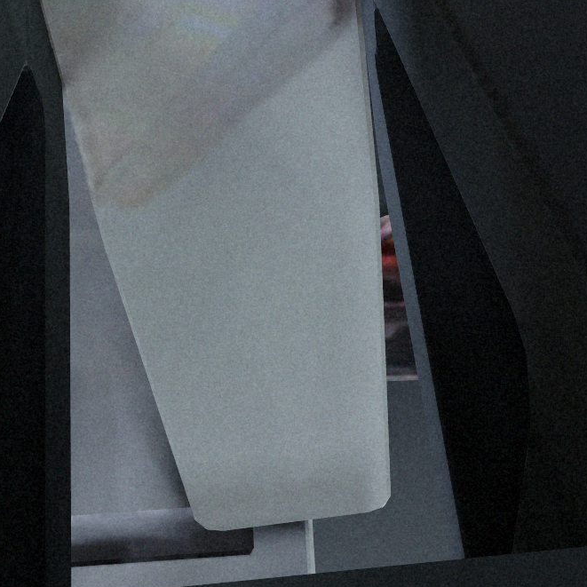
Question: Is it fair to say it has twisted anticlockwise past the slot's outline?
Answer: Yes

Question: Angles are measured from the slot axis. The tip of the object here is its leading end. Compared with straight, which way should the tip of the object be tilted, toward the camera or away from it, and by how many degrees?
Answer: Away from the camera, 7°

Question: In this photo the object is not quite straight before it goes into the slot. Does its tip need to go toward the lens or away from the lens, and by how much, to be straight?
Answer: Away from the lens, 7°

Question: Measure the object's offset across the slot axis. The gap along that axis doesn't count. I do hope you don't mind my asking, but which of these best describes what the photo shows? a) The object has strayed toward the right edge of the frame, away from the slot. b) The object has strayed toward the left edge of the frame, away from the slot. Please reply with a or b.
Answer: a

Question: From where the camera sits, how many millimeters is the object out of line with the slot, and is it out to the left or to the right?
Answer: 18.8 mm, to the right

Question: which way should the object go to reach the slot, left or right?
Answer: left
